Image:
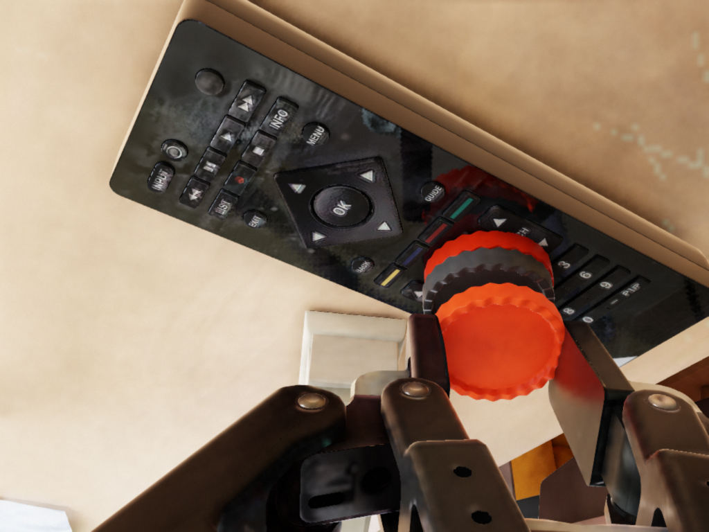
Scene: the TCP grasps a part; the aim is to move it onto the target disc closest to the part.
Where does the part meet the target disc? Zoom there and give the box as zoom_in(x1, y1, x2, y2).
zoom_in(330, 170, 590, 430)
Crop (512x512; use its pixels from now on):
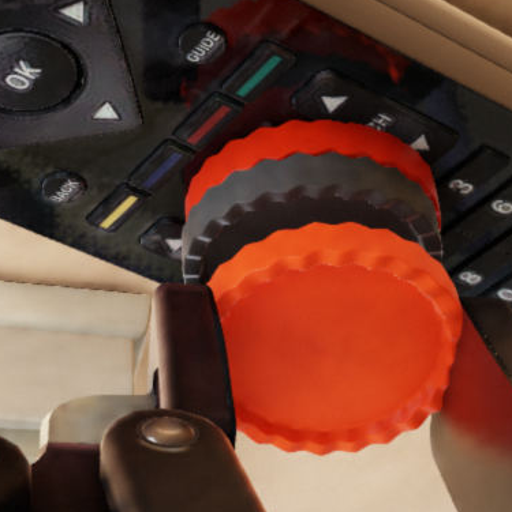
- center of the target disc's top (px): [311, 271]
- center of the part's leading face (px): [323, 325]
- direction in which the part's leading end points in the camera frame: [0.05, -0.58, 0.82]
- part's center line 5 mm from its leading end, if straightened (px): [327, 359]
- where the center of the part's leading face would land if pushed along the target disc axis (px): [317, 270]
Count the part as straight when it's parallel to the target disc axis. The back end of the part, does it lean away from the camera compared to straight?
No
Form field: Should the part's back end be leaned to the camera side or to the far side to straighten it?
The back end should be leaned 14° to the far side.
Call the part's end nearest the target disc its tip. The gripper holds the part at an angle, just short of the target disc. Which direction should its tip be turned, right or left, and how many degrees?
Right, 2 degrees
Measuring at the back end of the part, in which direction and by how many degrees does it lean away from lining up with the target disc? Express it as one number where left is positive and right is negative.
-2°
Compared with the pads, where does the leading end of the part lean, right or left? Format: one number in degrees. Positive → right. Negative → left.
0
